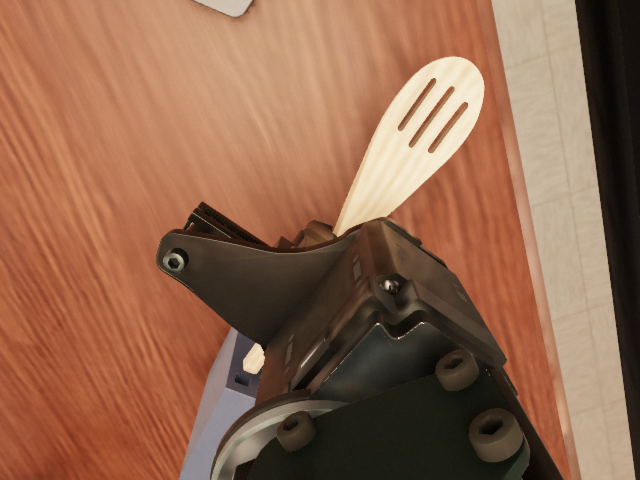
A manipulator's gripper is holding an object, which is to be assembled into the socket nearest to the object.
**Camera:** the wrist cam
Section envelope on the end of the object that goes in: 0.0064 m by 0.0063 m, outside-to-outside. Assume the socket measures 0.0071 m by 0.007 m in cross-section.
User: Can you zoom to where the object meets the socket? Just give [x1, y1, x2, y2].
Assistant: [190, 330, 290, 430]
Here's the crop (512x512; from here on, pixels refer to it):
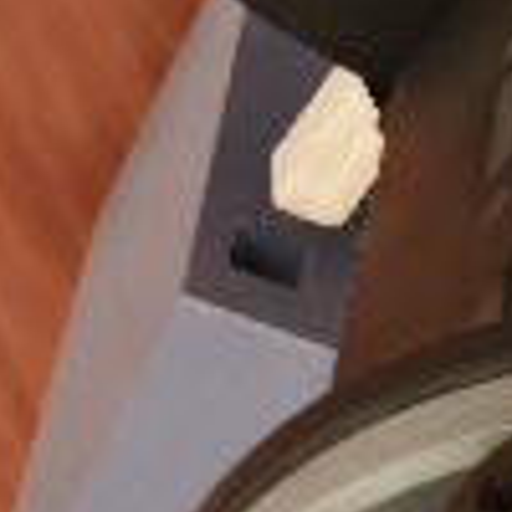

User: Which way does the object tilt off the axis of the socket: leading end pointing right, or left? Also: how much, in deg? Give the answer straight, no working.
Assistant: left, 7°

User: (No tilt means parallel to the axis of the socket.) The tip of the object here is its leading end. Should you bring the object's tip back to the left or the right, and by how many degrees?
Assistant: The right, 7°

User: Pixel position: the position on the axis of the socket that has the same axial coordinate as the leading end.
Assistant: [289, 224]

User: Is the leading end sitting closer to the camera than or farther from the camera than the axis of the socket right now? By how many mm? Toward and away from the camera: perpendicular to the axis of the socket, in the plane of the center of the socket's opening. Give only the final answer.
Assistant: farther, 4 mm

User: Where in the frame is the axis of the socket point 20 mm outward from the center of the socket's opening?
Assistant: [376, 57]

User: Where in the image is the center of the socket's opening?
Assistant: [274, 253]

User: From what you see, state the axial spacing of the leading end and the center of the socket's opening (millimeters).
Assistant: 3 mm

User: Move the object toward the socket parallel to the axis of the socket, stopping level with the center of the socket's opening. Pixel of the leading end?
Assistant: [287, 224]

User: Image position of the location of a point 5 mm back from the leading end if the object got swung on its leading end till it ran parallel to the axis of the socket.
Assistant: [327, 148]

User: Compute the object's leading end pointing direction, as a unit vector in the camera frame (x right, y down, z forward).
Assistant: [-0.55, 0.78, 0.30]

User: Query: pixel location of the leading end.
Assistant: [302, 195]

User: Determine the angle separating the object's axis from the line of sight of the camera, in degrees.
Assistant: 56°
